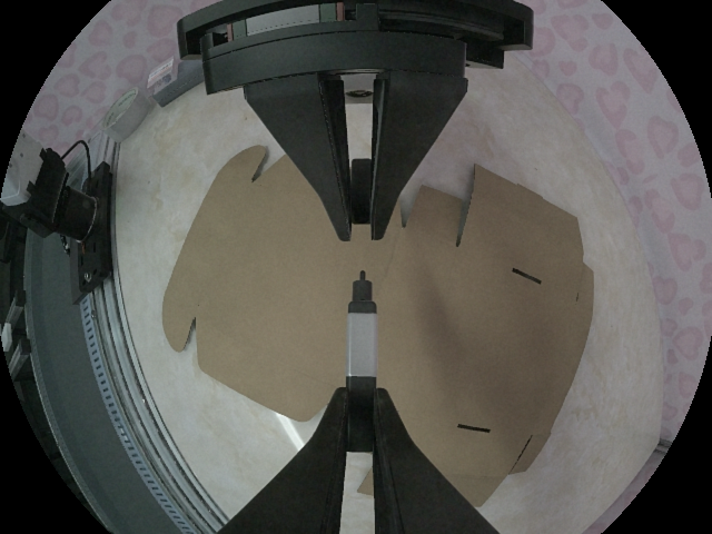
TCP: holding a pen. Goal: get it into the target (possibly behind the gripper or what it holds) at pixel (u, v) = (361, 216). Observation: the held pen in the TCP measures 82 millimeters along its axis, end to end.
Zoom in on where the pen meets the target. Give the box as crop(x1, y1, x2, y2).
crop(250, 160, 460, 370)
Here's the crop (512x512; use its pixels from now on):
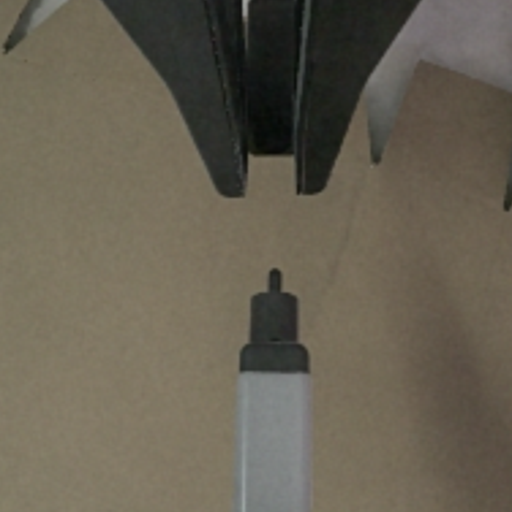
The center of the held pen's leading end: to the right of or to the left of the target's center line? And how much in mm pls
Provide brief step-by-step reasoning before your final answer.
Leading end at (275, 268), target at (272, 137)
Gap along the axis ≈ 27.6 mm
Pushed straight in, it lands at (276, 156)
Its miss has a component of 3.9 px right
Scale that way ≈ 4.65 px/mm
Offset = 3.9 / 4.65 = 0.8 mm
=> Right, 0.8 mm
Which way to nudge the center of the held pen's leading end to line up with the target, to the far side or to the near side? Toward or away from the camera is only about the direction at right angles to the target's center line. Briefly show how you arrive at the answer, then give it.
Leading end at (275, 268), target at (272, 137)
Gap along the axis ≈ 27.6 mm
Pushed straight in, it lands at (276, 156)
Its miss has a component of 19.2 px to the far side
Scale that way ≈ 2.8 px/mm
Offset = 19.2 / 2.8 = 6.9 mm
=> Near side
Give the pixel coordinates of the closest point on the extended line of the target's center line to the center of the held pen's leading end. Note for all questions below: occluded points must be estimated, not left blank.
(271, 252)
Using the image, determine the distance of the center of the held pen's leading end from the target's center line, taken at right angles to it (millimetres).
6.9 mm
